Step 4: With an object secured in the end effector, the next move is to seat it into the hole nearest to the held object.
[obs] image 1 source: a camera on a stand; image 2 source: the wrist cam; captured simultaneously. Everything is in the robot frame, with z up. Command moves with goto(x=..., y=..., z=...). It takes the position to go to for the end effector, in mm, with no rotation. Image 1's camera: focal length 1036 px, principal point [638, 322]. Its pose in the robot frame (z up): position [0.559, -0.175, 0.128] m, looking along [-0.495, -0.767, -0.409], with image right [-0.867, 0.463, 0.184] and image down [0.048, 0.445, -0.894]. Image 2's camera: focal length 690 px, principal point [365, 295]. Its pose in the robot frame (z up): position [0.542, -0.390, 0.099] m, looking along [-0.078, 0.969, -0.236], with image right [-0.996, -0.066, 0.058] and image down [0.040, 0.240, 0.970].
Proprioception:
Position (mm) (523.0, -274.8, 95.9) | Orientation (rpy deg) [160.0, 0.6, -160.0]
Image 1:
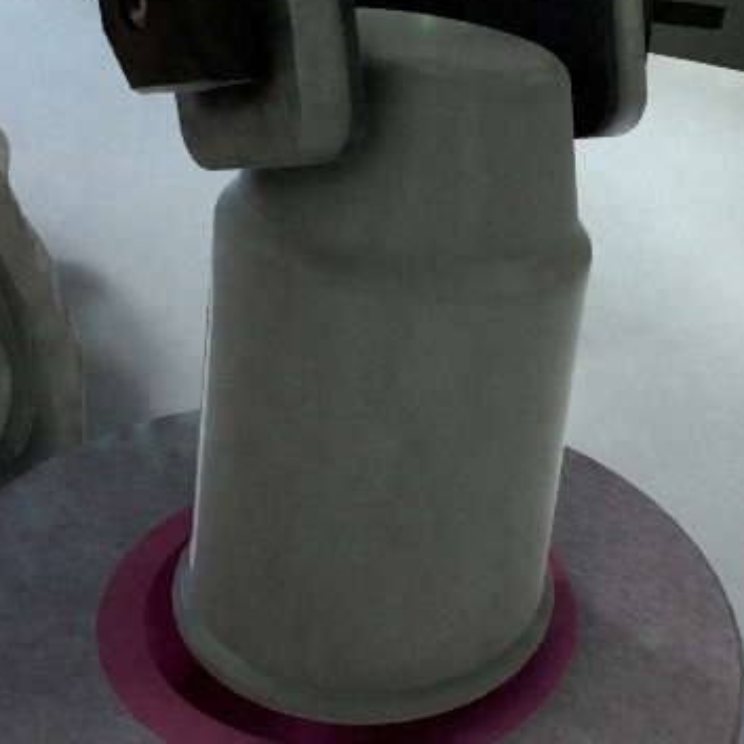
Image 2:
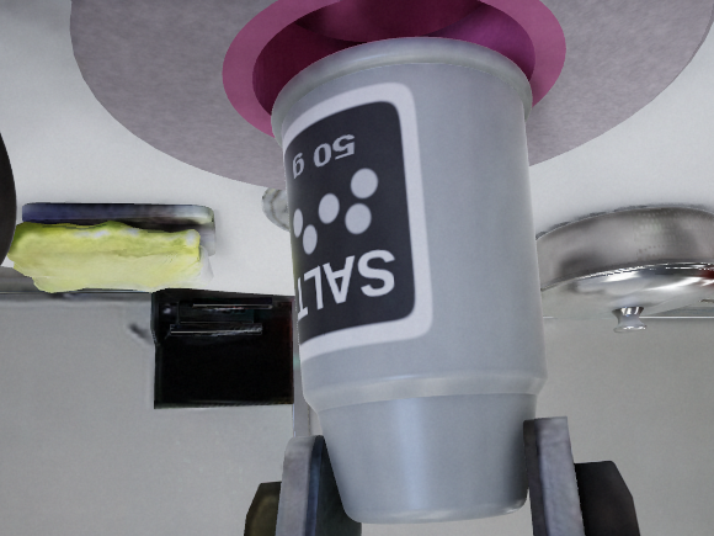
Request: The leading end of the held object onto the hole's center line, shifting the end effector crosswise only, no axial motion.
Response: goto(x=524.4, y=-278.0, z=95.9)

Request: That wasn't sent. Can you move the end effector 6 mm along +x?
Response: goto(x=529.0, y=-274.8, z=95.9)
